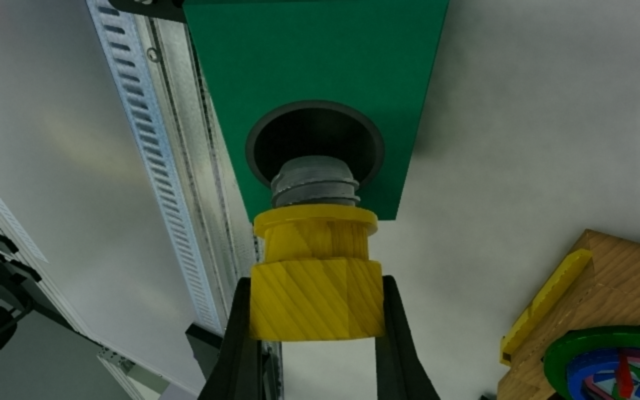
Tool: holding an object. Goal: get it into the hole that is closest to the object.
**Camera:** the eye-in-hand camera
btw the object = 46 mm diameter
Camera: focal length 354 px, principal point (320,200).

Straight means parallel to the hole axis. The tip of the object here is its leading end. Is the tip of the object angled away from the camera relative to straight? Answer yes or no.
no

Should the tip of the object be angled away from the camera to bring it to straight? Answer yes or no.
yes

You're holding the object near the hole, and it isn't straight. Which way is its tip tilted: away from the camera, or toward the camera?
toward

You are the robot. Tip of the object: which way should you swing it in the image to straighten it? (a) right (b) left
a
